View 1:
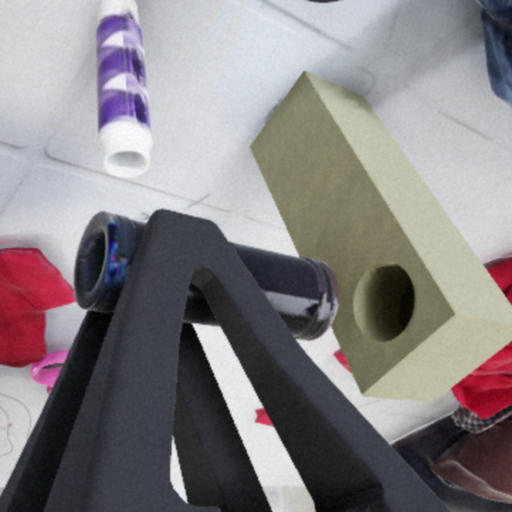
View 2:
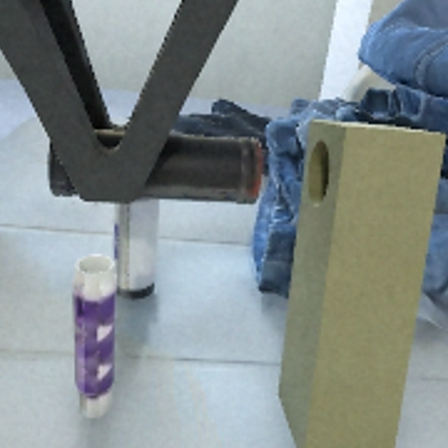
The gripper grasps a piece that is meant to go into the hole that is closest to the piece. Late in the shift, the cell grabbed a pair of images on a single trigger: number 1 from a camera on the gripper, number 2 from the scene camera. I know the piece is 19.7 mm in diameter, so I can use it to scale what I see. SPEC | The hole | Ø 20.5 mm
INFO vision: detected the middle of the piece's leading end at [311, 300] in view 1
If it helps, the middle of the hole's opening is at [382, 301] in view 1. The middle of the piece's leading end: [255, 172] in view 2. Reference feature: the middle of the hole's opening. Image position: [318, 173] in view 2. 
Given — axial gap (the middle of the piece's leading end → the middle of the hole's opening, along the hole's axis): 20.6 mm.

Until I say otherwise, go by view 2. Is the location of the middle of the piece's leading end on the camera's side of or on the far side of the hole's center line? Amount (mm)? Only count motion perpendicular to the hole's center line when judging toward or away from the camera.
camera's side, 4.5 mm
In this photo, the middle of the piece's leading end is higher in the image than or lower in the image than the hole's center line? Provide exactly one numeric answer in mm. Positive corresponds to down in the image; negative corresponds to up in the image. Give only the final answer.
1.0
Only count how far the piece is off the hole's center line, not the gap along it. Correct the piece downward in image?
No
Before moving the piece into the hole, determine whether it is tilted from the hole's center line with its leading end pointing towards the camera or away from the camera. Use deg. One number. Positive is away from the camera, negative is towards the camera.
1
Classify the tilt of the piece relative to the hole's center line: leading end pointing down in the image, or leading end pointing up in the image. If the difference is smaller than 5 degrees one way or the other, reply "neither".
neither
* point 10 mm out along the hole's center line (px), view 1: [354, 295]
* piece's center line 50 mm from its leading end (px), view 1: [124, 265]
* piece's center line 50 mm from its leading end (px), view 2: [82, 162]
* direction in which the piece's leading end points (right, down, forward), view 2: [0.99, 0.05, 0.13]
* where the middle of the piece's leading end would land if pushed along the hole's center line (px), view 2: [322, 176]
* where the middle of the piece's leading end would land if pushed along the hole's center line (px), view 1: [370, 311]
